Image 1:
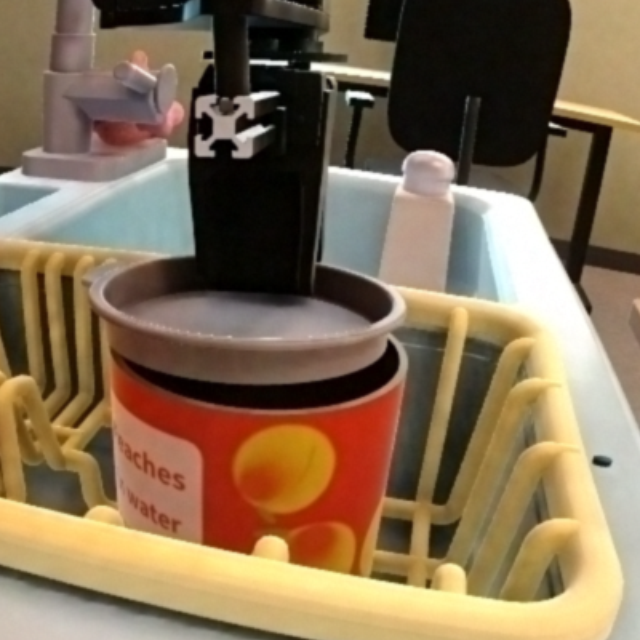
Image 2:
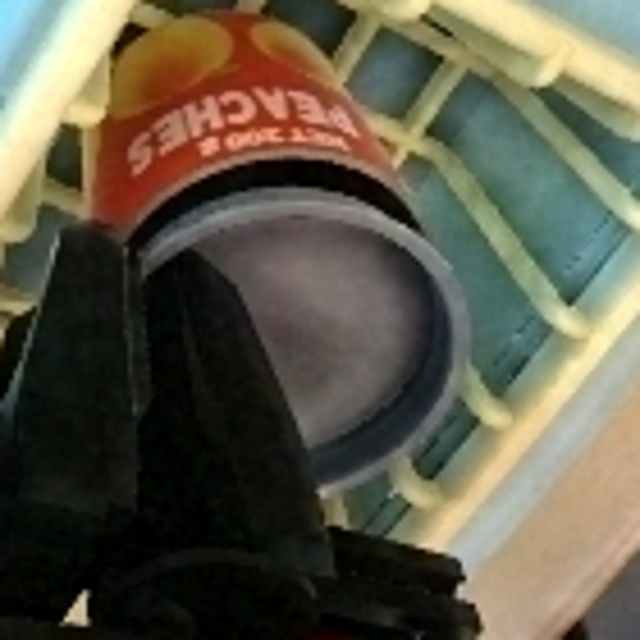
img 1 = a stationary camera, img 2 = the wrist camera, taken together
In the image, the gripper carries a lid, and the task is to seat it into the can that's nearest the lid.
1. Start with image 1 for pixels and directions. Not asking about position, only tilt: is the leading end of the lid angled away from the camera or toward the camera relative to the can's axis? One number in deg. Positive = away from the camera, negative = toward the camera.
-4
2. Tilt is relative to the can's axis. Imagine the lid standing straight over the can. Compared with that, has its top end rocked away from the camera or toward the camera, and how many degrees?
Away from the camera, 4 degrees.
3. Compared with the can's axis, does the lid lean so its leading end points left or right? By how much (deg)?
right, 1°
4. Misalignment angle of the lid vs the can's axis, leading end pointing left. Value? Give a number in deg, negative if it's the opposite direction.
-1
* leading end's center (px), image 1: [246, 330]
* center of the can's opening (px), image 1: [259, 343]
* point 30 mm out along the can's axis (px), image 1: [271, 204]
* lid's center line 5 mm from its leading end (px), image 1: [247, 307]
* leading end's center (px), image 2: [272, 327]
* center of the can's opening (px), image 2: [269, 300]
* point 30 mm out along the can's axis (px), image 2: [316, 444]
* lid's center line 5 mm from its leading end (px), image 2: [277, 349]
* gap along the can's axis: 3 mm
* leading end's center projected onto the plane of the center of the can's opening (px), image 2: [268, 314]
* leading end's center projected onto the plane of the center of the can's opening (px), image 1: [245, 344]
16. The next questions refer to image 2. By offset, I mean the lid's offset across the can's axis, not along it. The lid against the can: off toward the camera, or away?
away
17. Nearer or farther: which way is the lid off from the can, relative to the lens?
Farther
